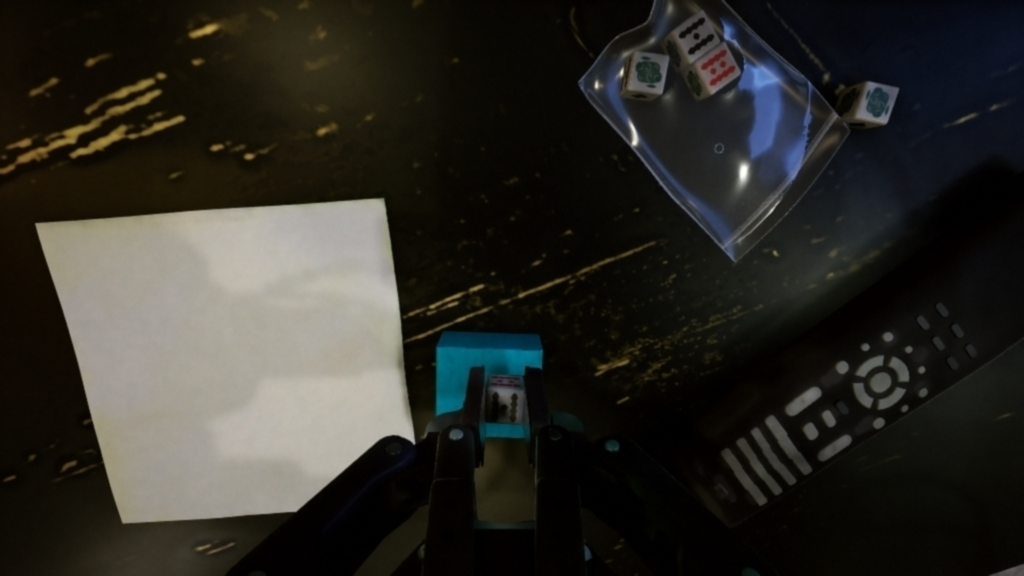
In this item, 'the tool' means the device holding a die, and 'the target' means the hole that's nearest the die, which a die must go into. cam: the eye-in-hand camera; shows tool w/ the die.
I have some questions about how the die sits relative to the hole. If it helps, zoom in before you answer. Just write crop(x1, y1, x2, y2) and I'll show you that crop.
crop(450, 310, 560, 420)
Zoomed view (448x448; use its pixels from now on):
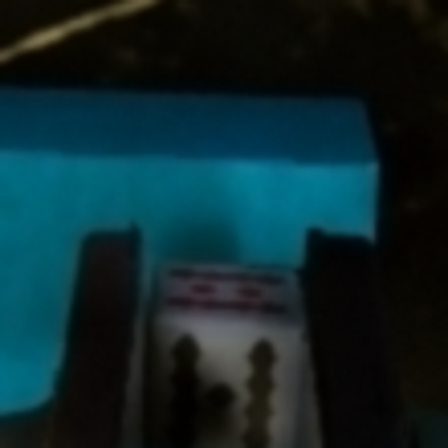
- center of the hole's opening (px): [243, 337]
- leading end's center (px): [221, 330]
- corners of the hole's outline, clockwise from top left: [168, 262], [324, 267], [316, 410], [163, 405]
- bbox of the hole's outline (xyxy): [163, 262, 324, 410]
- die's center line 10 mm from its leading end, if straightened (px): [221, 371]
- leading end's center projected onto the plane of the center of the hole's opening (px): [221, 285]
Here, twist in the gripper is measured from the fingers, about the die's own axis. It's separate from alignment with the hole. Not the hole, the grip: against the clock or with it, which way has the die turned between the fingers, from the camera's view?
with
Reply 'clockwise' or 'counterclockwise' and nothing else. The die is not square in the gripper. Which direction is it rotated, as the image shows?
clockwise
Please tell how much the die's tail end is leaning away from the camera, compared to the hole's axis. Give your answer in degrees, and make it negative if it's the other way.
-0.3
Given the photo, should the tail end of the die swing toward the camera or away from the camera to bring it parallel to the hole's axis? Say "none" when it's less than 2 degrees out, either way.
none
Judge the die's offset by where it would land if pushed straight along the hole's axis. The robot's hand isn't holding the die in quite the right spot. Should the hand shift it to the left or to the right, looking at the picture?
It should shift it to the right.
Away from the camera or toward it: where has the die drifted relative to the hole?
Toward it
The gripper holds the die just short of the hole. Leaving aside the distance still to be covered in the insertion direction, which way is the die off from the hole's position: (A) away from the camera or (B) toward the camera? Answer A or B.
B
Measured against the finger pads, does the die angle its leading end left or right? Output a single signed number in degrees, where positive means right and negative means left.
0.0
